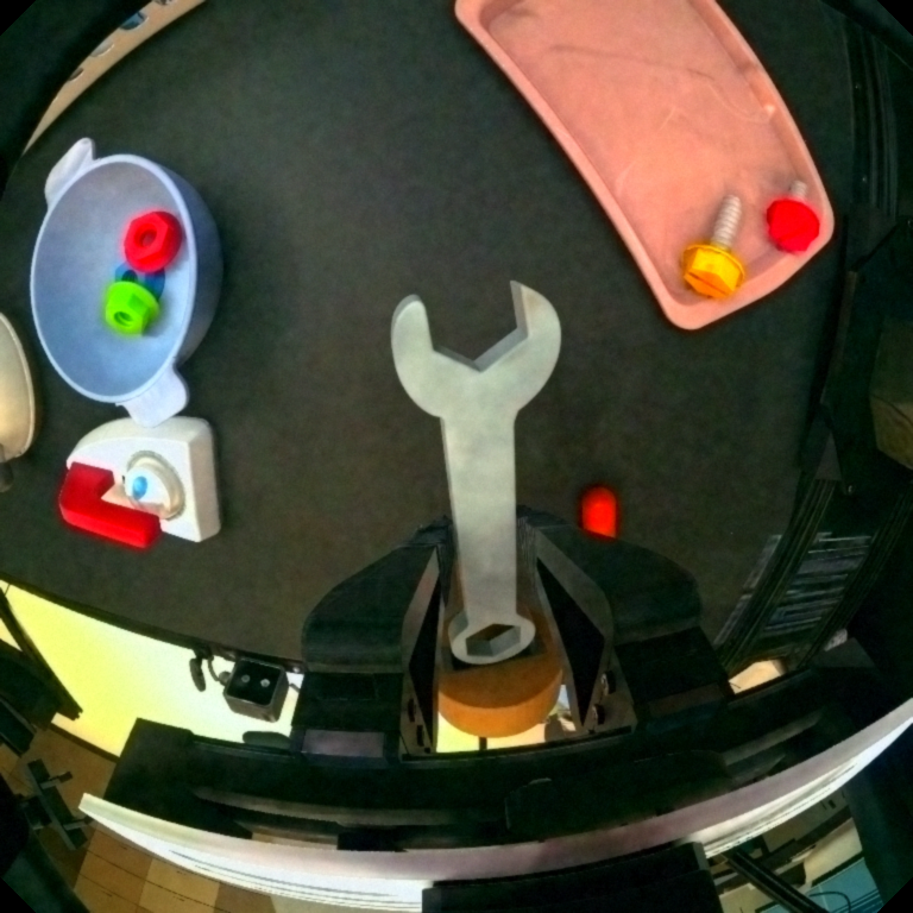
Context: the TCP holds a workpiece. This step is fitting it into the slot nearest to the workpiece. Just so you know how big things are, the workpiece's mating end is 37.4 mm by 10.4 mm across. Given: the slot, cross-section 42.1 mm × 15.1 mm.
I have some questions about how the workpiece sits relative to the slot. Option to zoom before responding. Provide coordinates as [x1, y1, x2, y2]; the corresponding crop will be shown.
[340, 410, 690, 760]
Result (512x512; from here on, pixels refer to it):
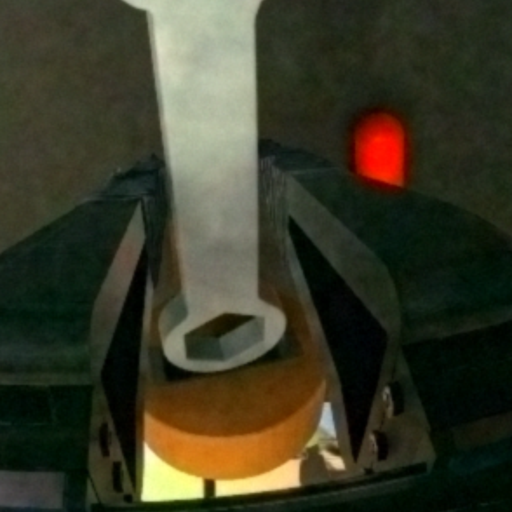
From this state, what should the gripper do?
Tilt the workpiece's tail end 8° away from the viewer, pivoting on its leading end. Move the workpiece 4.4 mm away from the viewer. Then slide it straight in.
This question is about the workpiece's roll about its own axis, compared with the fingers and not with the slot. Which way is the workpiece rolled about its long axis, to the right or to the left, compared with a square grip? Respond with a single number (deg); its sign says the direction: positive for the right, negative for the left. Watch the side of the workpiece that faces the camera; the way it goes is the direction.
8
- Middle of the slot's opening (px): (224, 352)
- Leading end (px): (224, 356)
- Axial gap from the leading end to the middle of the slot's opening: 3.2 mm
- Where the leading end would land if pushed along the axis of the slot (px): (225, 362)
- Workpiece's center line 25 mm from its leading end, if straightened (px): (220, 306)
